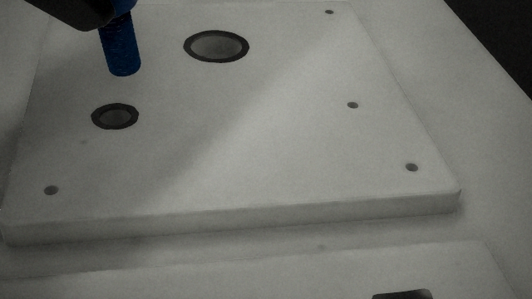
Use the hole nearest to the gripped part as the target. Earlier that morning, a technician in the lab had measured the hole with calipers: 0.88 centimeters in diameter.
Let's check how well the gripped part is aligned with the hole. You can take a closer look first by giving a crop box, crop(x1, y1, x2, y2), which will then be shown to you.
crop(0, 0, 240, 240)
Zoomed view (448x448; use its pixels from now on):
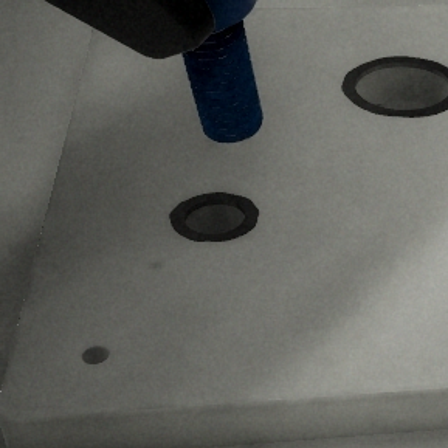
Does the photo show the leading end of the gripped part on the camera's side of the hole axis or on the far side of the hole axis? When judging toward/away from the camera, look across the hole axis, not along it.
camera's side
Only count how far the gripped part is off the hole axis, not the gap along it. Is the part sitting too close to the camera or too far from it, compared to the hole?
Too close
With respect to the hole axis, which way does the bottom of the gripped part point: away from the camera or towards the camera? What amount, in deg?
away, 12 deg
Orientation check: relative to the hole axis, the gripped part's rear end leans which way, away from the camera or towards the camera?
towards
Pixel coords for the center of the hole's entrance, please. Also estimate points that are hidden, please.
[214, 216]
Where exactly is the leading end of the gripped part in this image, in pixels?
[233, 124]
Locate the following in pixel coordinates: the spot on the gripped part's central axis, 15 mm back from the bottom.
[213, 37]
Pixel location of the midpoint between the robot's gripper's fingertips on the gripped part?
[226, 5]
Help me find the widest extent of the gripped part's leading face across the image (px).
62 px
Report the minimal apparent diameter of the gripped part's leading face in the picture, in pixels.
41 px
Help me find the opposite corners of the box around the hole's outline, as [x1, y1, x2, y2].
[184, 199, 244, 234]
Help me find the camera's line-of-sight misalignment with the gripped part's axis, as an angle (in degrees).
48 deg
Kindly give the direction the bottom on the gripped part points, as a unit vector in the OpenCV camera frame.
[-0.01, 0.63, 0.78]
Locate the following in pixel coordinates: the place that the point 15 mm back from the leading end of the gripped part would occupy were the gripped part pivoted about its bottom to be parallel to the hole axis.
[223, 23]
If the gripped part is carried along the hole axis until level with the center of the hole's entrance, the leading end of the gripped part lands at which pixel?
[244, 232]
